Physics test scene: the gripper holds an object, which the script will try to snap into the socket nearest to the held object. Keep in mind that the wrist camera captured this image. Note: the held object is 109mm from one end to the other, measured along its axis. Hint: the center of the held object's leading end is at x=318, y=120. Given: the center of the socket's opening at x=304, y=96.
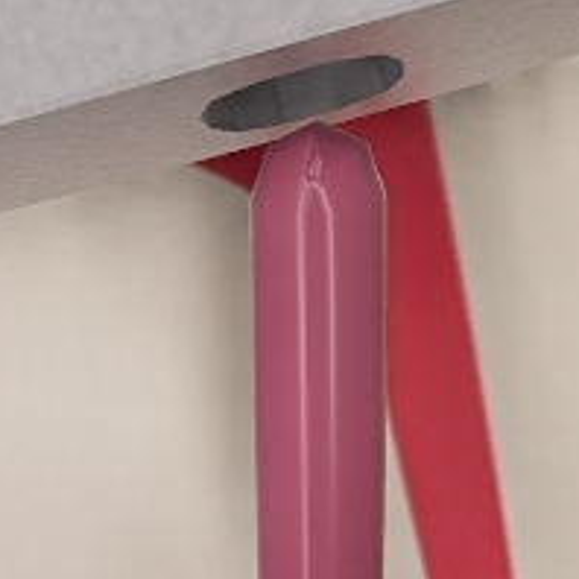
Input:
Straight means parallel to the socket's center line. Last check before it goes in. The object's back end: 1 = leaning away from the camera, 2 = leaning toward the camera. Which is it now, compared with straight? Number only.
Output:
1

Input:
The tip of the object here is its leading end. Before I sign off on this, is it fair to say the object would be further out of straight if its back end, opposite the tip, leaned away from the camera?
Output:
Yes

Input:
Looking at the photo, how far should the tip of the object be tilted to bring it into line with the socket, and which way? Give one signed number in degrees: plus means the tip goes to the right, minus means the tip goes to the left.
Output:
-14°

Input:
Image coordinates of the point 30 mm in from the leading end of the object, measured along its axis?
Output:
x=321, y=504

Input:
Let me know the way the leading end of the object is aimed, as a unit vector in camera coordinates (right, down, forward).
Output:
[-0.01, -1.00, 0.04]

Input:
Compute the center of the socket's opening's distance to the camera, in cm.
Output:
6.8 cm

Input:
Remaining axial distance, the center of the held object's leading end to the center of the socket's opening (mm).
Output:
2 mm

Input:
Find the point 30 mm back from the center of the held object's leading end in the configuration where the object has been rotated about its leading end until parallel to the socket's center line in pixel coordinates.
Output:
x=424, y=518

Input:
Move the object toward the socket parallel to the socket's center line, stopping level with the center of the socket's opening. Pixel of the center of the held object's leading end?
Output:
x=311, y=94
